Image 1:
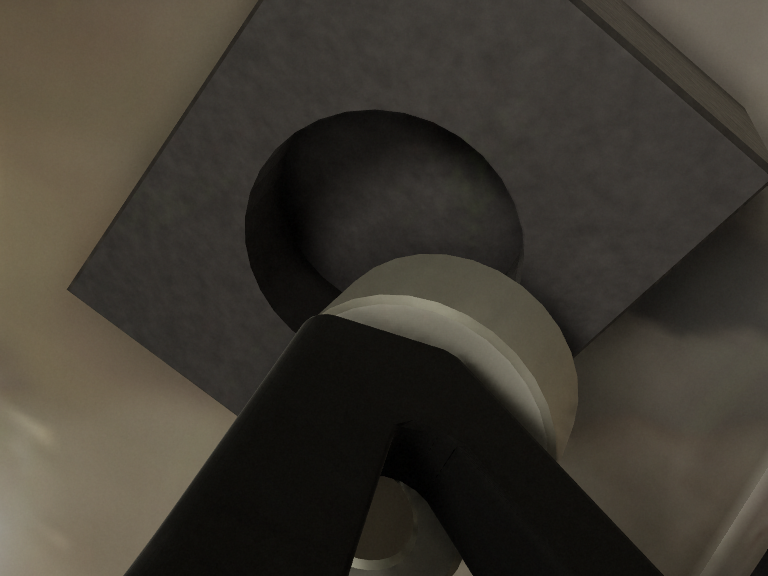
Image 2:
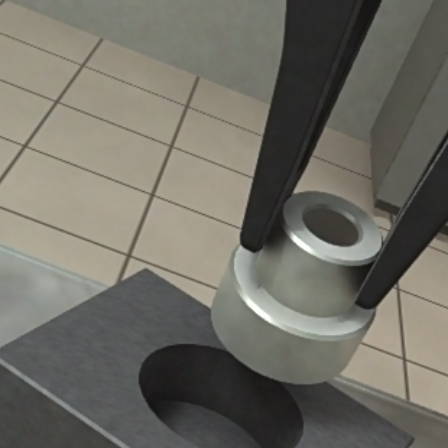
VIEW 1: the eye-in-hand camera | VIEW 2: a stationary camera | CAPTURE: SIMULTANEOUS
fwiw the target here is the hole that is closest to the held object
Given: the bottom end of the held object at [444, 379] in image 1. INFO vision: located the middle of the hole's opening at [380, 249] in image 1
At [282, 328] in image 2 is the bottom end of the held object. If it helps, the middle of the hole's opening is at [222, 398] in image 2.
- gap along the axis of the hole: 13 mm
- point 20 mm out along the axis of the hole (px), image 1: [340, 330]
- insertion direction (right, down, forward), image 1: [0.20, -0.45, 0.87]
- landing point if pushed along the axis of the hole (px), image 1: [458, 324]
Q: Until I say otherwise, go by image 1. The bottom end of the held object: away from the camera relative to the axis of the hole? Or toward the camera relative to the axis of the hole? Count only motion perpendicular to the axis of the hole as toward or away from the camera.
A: away
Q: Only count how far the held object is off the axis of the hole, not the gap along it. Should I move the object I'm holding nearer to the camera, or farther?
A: I should move it nearer.
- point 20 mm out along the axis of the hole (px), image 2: [261, 316]
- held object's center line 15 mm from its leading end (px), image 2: [310, 271]
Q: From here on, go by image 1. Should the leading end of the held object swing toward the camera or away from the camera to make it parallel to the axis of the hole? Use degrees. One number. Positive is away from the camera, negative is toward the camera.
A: -1
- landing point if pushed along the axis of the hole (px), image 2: [258, 377]
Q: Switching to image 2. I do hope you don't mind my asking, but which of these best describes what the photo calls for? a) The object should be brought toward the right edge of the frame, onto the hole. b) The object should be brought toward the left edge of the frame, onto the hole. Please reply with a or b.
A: b
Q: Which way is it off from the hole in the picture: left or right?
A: Right
